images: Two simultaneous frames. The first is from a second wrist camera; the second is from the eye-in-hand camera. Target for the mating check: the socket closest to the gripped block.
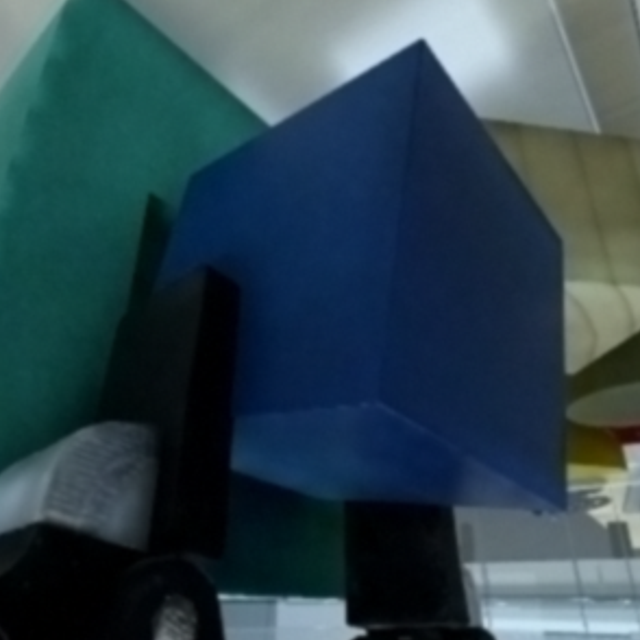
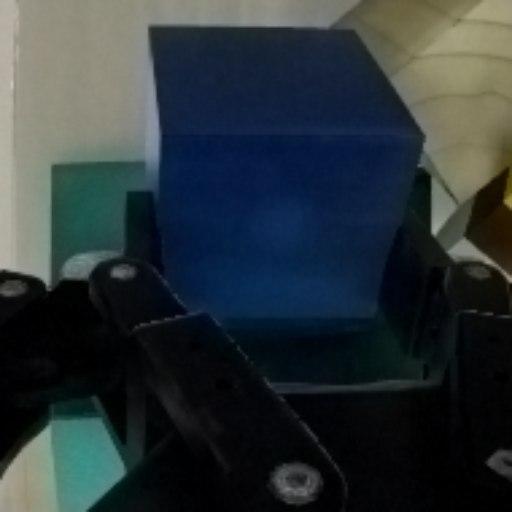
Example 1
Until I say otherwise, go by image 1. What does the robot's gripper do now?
Tilt the gripped block's rear end 6.3° up in the image and 5.3° away from the camera, pivoting on its leading end. Turn it 3.8° counterclockwise, as seen from its rear end. Then push it straight in.
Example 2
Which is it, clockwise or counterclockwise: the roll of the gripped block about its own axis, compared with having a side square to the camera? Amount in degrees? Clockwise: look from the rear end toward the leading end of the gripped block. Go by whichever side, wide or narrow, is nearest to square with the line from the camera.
clockwise, 32.4°
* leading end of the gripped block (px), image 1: (258,346)
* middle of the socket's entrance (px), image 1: (237,352)
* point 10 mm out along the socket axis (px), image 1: (270,339)
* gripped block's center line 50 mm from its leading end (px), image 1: (488,297)
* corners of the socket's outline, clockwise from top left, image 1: (149,191), (318,296), (316,496), (101,446)
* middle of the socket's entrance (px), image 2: (248,275)
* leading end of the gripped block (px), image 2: (250,256)
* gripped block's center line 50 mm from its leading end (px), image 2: (273,80)
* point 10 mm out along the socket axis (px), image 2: (251,243)
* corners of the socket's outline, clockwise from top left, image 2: (136,228), (314,220), (377,329), (158,347)
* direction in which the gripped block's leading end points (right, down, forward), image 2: [0.01, 0.81, 0.58]
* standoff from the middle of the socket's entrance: 6.3 mm
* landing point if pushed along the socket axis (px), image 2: (248,276)
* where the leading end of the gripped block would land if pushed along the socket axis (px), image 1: (237,354)
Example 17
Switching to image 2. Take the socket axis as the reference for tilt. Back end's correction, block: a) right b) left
b
